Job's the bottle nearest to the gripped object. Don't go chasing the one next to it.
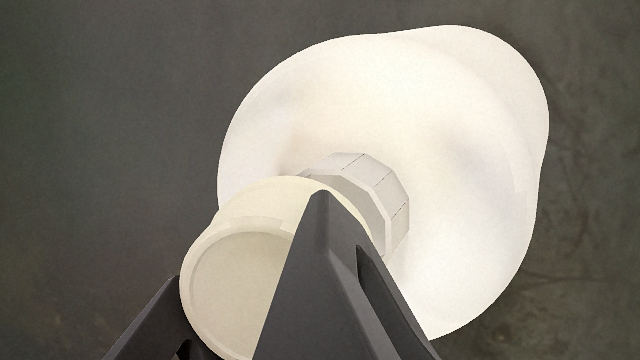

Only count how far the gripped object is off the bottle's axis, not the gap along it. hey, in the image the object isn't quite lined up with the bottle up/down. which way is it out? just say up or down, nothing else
down
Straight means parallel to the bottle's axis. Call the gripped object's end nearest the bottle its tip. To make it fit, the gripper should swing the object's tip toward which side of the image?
Right
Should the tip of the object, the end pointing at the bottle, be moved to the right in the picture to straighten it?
Yes
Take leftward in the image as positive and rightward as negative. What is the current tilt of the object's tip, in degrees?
6°
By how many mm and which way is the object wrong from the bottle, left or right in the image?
8 mm left
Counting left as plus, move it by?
-8 mm
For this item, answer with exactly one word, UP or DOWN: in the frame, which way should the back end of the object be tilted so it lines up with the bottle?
UP
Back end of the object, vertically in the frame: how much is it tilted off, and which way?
4°, down
